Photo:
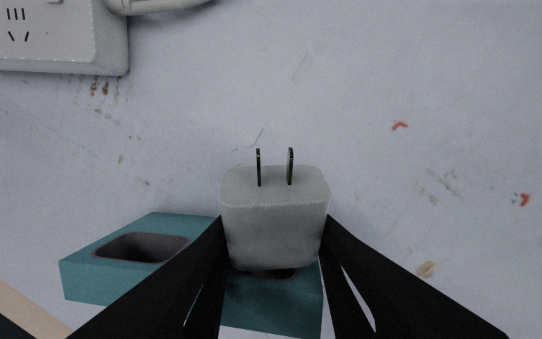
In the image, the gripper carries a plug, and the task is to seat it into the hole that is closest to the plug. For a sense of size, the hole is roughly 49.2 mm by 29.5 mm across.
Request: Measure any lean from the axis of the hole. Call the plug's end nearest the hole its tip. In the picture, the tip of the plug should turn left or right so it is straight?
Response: left
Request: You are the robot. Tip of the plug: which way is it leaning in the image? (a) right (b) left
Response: a
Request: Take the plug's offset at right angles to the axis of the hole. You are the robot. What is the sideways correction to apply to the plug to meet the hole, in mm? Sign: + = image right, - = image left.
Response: -11.2 mm
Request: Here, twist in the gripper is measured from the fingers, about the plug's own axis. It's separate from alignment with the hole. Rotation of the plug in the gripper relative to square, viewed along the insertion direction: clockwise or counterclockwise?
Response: Counterclockwise
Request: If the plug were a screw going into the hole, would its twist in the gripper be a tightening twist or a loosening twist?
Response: It would be a loosening twist of 3 degrees.
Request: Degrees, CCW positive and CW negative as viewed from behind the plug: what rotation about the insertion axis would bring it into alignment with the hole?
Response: -13°
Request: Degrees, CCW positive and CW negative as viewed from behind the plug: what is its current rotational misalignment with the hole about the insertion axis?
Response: 13°
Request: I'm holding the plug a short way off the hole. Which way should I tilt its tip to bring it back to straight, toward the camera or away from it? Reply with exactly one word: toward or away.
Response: toward
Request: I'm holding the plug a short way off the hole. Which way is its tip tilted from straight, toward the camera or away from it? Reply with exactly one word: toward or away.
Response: away
